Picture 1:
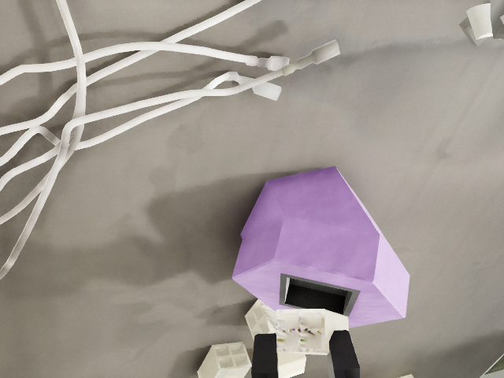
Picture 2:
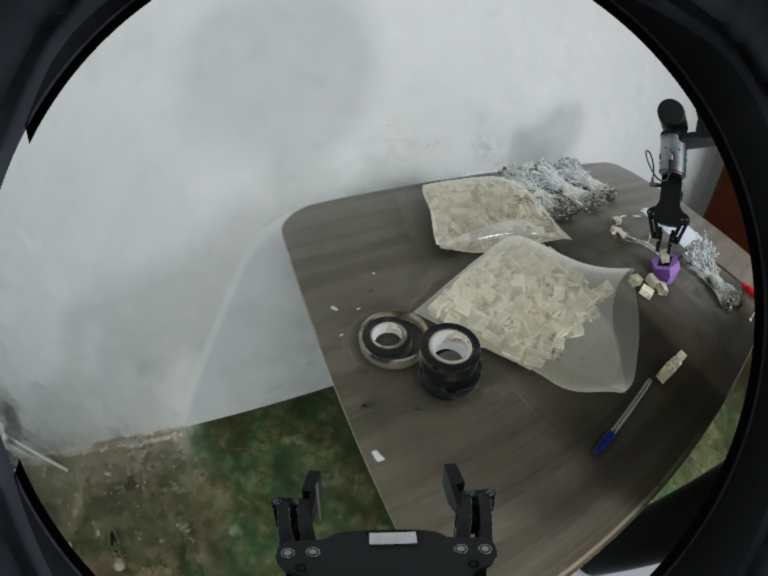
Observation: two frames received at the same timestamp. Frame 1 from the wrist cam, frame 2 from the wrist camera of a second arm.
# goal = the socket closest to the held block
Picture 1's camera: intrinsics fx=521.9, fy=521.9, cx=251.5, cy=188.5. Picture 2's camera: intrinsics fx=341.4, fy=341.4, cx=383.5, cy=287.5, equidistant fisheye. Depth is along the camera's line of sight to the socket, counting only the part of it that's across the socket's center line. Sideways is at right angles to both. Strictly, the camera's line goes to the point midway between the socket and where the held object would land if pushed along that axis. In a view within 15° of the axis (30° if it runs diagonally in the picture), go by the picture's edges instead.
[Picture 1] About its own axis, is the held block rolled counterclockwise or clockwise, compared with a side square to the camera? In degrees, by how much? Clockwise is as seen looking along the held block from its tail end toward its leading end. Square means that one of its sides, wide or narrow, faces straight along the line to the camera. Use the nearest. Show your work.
Across its leading end, its midline runs from (290, 313) to (337, 312)
Square to the camera, that would run from (288, 312) to (338, 313)
So it's rolled about 22° counterclockwise
=> counterclockwise, 22 degrees
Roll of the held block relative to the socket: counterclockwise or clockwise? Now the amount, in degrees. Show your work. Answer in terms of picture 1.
Across its leading end, its midline runs from (290, 313) to (337, 312)
Matched to the socket, that would run from (288, 312) to (338, 313)
So it's rolled about 25° counterclockwise
=> counterclockwise, 25 degrees
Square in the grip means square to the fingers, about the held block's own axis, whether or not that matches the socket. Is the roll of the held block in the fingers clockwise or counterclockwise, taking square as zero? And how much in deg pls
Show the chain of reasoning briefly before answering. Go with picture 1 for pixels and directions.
Across its leading end, its midline runs from (290, 313) to (337, 312)
Square in the fingers, that would run from (288, 311) to (338, 313)
So it's rolled about 26° counterclockwise
=> counterclockwise, 26 degrees
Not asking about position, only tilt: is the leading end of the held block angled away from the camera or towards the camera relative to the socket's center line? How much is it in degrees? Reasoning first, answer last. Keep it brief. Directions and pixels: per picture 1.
Leading end at (313, 312)
10 mm back along its center line: (313, 342)
If it were straight, that would be at (308, 341)
The difference has a component of 1.4 px away from the camera
At about 0.73 px/mm, that's 1.4 / 0.73 = 1.9 mm
Its tail end leans asin(1.9 / 10) = 11° that way, so its leading end points towards the camera
=> towards, 11 degrees
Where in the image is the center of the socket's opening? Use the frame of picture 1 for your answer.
(316, 298)
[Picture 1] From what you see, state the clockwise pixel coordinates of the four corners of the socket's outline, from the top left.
(286, 277), (352, 292), (342, 316), (284, 303)
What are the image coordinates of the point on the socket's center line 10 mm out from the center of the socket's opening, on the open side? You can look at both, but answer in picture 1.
(311, 325)
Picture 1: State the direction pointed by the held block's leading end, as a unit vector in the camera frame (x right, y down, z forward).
[0.04, -0.95, 0.32]
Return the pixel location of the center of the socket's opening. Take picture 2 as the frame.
(665, 261)
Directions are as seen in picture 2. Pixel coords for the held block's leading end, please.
(664, 258)
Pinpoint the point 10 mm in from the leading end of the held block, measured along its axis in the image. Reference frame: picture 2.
(664, 254)
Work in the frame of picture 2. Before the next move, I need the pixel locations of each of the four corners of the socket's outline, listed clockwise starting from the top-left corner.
(661, 256), (671, 256), (668, 265), (658, 265)
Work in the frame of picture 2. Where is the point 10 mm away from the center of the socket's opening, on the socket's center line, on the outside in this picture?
(664, 256)
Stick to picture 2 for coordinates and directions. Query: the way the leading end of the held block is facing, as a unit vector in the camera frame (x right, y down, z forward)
[0.55, 0.63, 0.55]
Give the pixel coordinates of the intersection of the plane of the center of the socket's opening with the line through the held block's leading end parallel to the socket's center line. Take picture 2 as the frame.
(665, 260)
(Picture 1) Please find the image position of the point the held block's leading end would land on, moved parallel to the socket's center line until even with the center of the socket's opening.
(316, 297)
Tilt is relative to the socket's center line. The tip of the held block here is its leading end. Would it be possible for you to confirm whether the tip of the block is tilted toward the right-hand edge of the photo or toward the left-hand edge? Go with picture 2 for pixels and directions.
It is tilted toward the left-hand edge.
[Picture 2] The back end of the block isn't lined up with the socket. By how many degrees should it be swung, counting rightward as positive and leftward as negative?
-7°
